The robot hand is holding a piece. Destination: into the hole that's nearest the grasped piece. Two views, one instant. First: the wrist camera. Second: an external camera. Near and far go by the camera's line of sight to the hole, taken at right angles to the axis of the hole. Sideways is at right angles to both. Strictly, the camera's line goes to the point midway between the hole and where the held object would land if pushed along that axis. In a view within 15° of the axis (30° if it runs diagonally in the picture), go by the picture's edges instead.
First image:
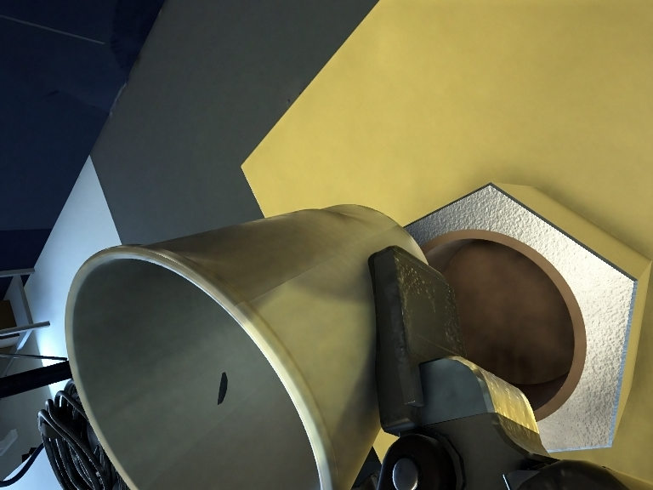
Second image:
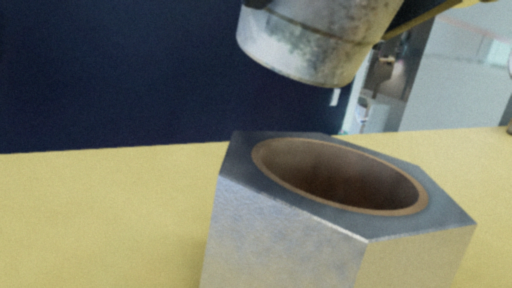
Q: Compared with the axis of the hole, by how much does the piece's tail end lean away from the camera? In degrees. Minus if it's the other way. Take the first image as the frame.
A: -1

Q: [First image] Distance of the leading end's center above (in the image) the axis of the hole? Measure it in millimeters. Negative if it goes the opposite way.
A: 27.0

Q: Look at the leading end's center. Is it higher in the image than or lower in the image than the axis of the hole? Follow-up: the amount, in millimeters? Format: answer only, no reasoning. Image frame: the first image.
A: higher, 27.0 mm

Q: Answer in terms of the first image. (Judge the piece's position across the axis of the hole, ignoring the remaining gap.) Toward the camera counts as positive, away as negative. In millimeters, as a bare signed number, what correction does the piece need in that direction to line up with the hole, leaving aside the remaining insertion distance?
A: 11.9

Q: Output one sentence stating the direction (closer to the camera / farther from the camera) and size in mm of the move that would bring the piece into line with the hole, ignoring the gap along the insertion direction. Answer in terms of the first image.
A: Move it 11.9 mm closer to the camera.

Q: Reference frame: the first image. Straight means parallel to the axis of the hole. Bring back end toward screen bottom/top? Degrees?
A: Toward screen top, 14°

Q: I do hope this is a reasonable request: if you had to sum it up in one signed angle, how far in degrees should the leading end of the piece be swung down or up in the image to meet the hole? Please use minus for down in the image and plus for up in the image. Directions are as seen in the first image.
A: -14°
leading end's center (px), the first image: (359, 280)
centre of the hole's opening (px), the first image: (474, 328)
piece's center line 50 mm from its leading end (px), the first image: (254, 363)
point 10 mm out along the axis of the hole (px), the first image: (462, 334)
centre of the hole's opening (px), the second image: (336, 168)
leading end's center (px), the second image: (292, 59)
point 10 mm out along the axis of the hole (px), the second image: (343, 144)
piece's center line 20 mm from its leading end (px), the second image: (312, 9)
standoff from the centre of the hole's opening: 35.6 mm
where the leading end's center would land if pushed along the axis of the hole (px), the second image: (274, 143)
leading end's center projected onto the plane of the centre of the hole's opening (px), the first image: (415, 267)

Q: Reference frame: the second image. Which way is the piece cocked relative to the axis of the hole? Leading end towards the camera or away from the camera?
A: away

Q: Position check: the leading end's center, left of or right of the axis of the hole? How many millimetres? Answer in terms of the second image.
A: left, 26.5 mm
